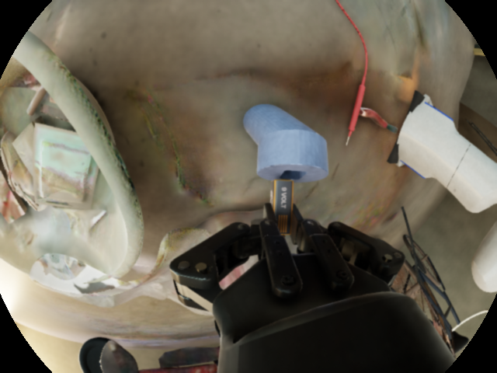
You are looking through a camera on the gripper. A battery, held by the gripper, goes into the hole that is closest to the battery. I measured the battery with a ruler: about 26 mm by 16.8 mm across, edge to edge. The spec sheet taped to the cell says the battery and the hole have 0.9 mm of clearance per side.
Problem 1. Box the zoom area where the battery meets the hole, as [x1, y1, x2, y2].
[230, 160, 340, 270]
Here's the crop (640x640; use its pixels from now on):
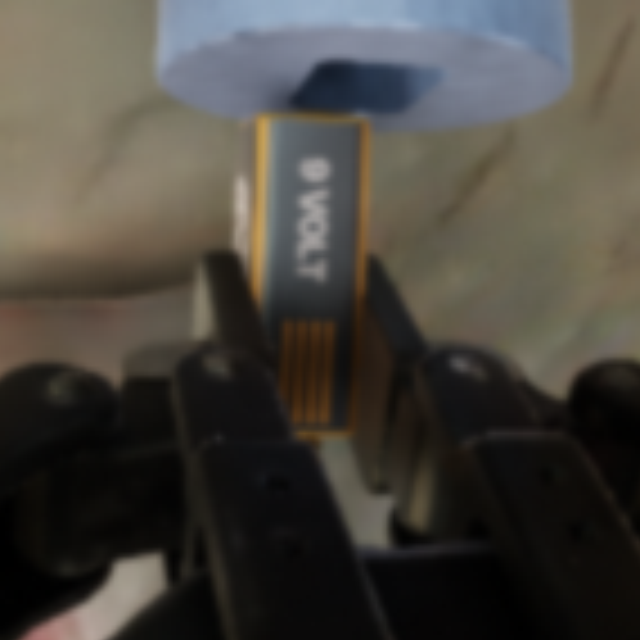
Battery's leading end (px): (300, 121)
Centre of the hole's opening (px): (364, 89)
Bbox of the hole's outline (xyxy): [284, 58, 456, 114]
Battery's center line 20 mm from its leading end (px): (295, 255)
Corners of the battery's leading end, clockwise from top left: (235, 125), (257, 112), (374, 117), (336, 129)
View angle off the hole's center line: 76°
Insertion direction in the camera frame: [0.06, -0.98, 0.18]
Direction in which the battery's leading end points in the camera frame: [0.04, -1.00, 0.04]
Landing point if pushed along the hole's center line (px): (300, 102)
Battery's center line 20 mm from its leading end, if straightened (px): (296, 254)
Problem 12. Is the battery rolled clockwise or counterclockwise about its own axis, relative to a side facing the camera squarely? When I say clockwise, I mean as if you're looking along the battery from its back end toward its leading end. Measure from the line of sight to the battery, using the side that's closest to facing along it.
Clockwise
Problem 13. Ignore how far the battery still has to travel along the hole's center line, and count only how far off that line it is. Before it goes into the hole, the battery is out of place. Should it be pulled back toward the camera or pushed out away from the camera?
Pulled back
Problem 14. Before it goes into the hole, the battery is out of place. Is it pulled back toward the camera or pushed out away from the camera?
Pushed out
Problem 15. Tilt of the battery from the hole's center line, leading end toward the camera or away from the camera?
Toward
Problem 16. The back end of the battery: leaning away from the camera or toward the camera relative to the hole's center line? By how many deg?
8° away
